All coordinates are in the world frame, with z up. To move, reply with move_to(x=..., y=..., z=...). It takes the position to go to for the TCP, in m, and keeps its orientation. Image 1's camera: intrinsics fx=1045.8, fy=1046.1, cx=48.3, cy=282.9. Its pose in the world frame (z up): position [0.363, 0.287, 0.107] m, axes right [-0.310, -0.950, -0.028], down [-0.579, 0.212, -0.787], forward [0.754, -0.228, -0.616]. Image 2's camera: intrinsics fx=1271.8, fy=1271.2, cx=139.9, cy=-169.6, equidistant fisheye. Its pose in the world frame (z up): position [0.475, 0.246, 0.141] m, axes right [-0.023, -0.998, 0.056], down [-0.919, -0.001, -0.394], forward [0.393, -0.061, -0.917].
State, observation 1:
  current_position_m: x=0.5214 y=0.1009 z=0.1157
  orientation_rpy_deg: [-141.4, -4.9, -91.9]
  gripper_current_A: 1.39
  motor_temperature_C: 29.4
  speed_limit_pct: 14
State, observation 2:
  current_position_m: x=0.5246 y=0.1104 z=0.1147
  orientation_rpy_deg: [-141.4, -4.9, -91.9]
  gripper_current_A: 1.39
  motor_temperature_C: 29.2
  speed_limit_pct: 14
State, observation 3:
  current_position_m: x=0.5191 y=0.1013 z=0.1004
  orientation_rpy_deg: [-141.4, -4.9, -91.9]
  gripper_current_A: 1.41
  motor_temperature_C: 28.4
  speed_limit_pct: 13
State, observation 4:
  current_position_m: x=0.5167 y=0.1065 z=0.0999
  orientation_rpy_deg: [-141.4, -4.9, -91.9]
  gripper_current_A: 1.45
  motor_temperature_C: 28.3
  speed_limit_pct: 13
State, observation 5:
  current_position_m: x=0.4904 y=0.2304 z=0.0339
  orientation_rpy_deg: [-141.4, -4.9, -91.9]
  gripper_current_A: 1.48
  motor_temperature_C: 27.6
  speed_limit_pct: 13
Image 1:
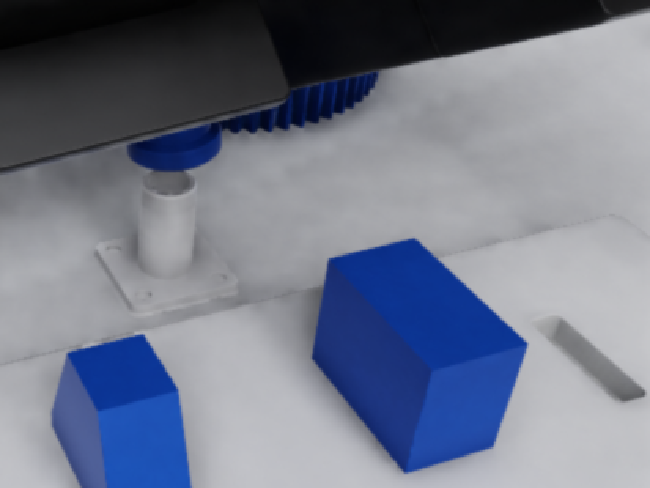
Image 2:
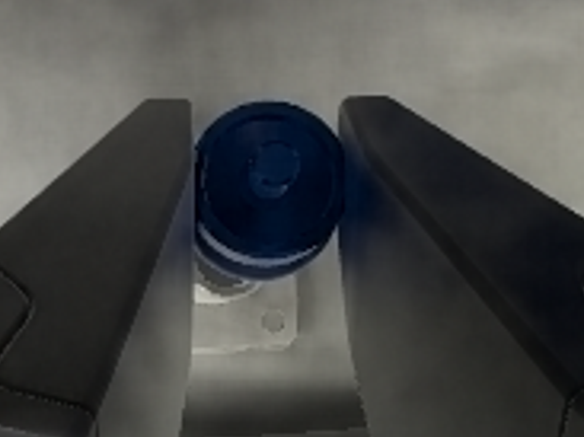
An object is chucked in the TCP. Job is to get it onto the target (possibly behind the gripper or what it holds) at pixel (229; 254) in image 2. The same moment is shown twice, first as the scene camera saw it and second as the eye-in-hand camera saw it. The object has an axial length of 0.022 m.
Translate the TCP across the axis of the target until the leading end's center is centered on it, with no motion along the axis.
move_to(x=0.4861, y=0.2329, z=0.0339)

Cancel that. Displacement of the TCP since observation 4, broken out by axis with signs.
x=-0.0263 y=0.1239 z=-0.0660

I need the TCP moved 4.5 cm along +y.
move_to(x=0.4904, y=0.2754, z=0.0339)
